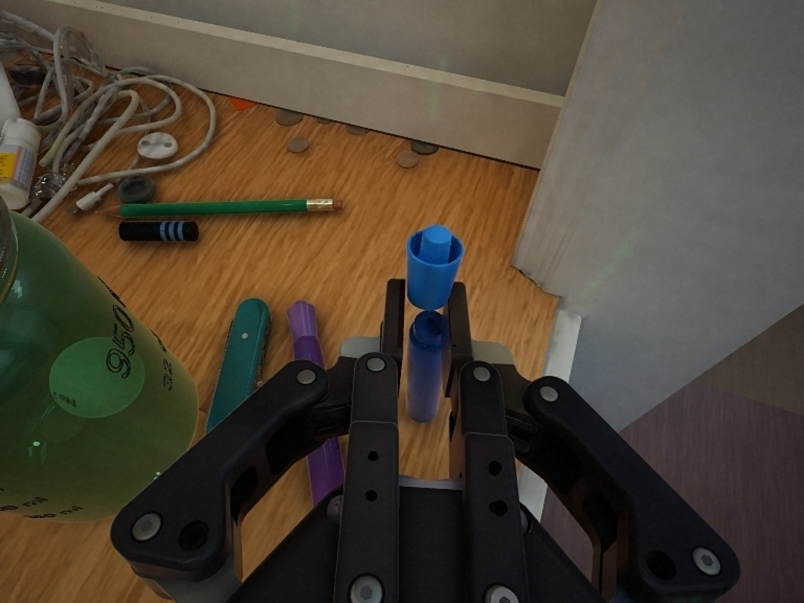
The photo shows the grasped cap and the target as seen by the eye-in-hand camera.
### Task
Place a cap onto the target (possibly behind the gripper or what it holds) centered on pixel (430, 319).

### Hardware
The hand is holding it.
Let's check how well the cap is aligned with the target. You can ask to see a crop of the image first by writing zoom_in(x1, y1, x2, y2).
zoom_in(360, 210, 510, 360)
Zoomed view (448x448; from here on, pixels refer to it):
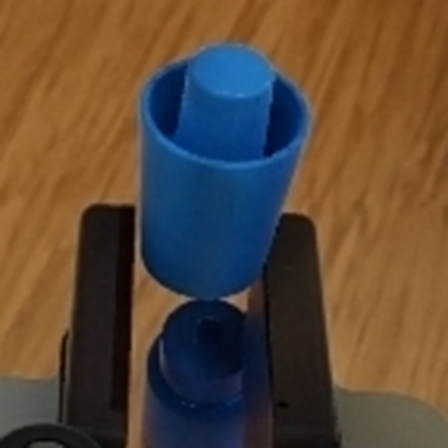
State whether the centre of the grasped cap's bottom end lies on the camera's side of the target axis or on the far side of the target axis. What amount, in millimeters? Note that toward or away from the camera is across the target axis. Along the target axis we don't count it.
1.6 mm to the camera's side
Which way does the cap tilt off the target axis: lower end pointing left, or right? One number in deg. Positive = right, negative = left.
-3
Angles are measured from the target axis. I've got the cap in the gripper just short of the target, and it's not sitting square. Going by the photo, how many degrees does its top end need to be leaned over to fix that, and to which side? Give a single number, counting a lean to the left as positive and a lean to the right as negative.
3°
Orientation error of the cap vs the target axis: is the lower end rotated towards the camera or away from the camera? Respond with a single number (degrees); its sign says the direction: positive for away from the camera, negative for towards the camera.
-11
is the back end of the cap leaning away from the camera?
yes
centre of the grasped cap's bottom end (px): (202, 254)
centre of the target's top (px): (209, 325)
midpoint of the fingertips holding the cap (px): (193, 265)
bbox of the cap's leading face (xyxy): [139, 210, 264, 301]
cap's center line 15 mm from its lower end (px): (217, 158)
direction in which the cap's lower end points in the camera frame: [-0.07, 0.67, 0.73]
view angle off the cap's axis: 44 deg
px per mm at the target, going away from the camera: 6.8
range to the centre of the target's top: 17.7 cm
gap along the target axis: 19.3 mm
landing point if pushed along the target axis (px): (195, 335)
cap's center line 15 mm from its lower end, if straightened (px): (208, 178)
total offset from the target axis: 2.3 mm
